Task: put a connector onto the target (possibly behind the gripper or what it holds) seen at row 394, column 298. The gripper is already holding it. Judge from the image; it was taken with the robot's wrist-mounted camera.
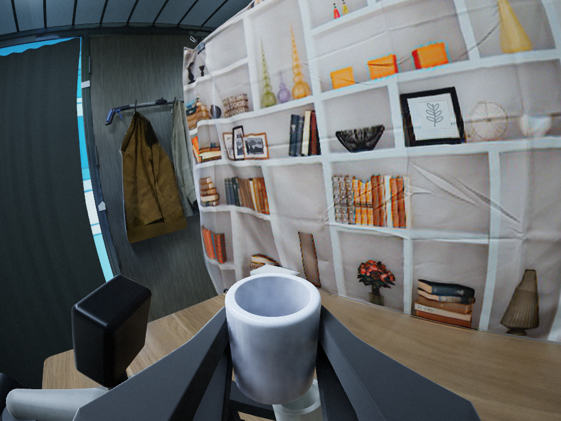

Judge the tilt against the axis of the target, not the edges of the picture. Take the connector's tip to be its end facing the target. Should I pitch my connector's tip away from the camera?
No.

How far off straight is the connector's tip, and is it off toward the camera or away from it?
7°, away from the camera

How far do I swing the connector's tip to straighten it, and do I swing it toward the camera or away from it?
7°, toward the camera

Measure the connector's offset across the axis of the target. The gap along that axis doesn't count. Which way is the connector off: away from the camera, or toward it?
toward

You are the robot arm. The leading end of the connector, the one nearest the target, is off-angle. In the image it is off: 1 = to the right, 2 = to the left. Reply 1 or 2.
2

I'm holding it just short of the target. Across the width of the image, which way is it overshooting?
To the left.

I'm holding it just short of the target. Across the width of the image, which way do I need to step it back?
To the right.

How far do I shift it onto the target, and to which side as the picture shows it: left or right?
8.7 mm to the right
